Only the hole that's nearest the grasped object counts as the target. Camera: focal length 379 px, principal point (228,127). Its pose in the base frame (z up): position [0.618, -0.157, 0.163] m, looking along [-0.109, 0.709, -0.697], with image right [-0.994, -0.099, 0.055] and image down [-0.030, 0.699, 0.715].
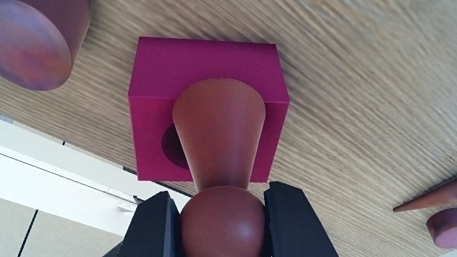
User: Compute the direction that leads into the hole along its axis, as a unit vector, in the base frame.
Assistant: [0.00, 0.00, -1.00]
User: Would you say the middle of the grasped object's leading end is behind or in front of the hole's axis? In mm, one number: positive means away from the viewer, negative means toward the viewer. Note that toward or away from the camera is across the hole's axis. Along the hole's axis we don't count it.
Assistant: -22.2
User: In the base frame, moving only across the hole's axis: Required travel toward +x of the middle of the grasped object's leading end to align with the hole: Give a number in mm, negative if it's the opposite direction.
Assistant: +4.6
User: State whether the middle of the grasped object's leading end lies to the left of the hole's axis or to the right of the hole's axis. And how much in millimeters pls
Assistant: 6.6 mm right
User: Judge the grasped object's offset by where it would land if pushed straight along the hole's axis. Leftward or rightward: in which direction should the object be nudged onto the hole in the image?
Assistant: Leftward
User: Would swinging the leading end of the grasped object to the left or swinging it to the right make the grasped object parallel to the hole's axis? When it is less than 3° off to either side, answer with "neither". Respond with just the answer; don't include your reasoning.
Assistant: neither
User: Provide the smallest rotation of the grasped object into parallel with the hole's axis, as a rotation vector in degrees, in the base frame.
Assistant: [-1, 0, 0]
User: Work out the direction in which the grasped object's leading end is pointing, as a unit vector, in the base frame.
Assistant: [0.00, 0.01, -1.00]
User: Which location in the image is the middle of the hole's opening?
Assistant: (205,145)
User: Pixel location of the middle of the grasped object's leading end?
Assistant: (219,113)
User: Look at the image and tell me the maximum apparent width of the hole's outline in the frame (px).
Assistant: 87
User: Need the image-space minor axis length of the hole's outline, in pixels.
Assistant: 58
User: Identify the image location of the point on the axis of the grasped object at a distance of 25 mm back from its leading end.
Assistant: (221,158)
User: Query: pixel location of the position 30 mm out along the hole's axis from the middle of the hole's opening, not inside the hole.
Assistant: (206,199)
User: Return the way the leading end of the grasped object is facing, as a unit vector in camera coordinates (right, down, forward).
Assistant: [-0.05, -0.71, 0.71]
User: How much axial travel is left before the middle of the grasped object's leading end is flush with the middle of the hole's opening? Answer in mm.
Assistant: 2.1 mm
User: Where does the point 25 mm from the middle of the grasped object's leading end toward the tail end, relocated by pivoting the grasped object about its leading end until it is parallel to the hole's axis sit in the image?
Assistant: (221,159)
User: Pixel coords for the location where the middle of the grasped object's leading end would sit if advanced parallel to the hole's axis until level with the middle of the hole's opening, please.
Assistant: (219,110)
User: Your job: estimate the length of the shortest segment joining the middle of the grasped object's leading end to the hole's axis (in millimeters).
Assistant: 23.1
